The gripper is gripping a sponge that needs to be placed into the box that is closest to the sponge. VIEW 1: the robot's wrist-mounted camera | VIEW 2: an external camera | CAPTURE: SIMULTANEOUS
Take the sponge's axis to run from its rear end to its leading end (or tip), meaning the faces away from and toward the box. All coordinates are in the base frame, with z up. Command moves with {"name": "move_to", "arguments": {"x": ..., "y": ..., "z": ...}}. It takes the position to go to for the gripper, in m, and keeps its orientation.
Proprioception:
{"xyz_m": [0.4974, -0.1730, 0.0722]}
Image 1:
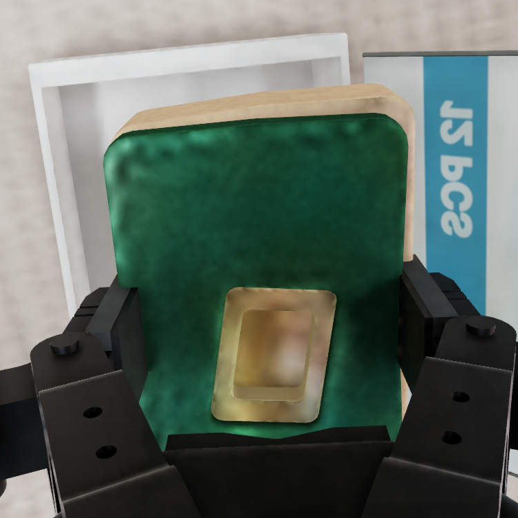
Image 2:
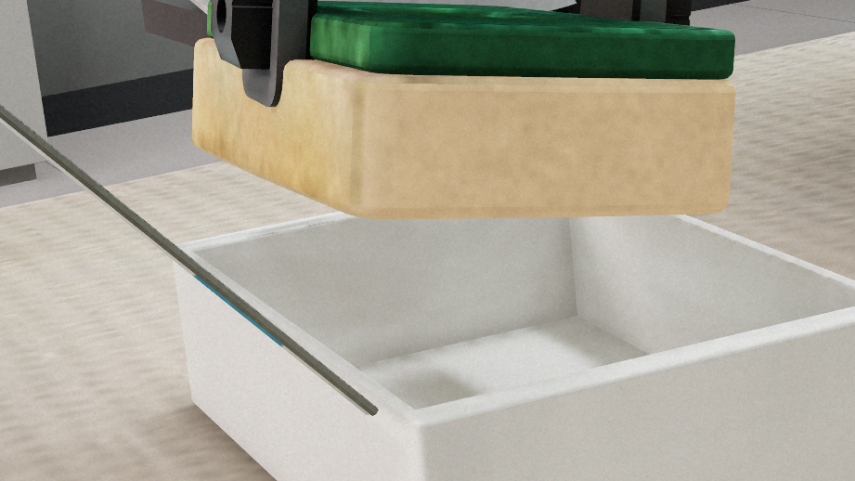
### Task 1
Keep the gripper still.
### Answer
{"name": "move_to", "arguments": {"x": 0.4974, "y": -0.1730, "z": 0.0722}}
